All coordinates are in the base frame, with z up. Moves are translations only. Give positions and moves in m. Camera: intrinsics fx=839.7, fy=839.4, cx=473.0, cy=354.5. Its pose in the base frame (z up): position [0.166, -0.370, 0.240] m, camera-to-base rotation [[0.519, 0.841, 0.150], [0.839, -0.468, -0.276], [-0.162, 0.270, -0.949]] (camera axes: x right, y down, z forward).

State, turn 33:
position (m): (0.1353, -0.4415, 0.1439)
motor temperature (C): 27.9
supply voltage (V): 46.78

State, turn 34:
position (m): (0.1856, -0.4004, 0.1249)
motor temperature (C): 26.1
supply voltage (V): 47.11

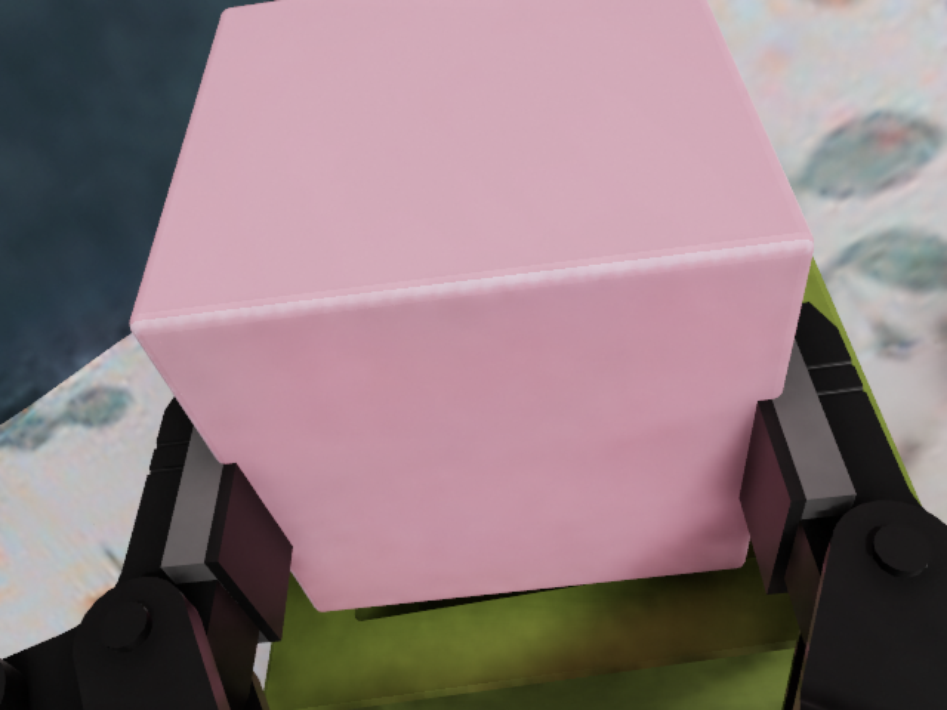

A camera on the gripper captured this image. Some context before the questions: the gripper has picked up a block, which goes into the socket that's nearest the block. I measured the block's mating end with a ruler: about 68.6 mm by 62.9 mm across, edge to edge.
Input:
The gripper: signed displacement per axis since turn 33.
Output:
(0.0503, 0.0411, -0.0190)
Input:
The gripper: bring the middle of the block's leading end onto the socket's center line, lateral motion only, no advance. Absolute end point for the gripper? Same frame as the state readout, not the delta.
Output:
(0.1843, -0.3972, 0.1216)
